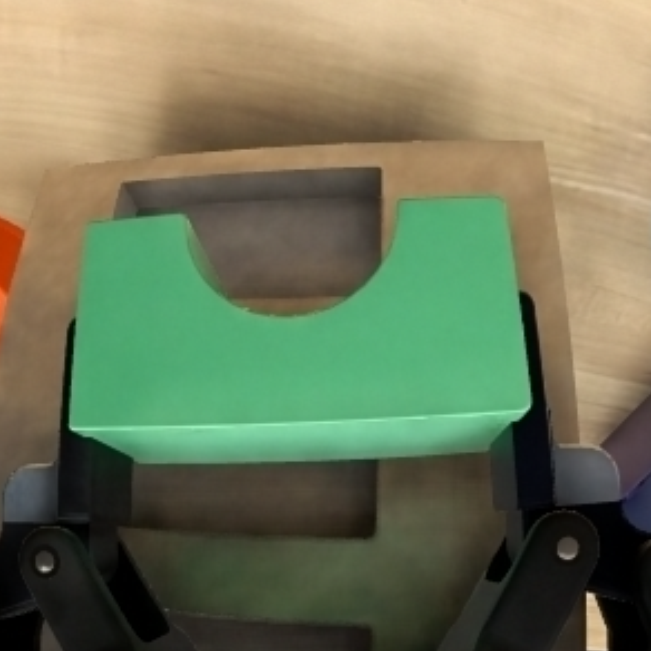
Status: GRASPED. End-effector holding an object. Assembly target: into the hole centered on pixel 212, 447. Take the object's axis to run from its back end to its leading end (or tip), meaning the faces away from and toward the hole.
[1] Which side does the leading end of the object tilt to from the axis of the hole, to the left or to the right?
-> Left
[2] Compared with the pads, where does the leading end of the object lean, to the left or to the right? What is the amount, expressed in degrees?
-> 1° right
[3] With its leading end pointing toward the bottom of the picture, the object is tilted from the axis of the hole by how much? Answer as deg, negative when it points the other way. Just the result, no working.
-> -6
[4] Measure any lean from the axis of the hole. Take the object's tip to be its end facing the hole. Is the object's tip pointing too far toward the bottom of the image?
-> No
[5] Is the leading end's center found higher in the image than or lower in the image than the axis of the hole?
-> Higher
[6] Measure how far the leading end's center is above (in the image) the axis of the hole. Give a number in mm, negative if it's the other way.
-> 12.3
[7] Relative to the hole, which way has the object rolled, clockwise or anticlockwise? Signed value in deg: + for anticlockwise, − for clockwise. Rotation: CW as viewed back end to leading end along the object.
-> 4
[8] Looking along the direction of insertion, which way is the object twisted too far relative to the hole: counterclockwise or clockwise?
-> counterclockwise
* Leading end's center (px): (310, 371)
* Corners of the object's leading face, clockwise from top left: (147, 298), (476, 279), (493, 452), (139, 465)
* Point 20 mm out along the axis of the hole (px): (184, 421)
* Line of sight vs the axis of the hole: 23°
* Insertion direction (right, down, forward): [0.13, 0.40, 0.91]
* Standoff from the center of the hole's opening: 13.6 mm
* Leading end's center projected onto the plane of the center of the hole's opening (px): (319, 393)
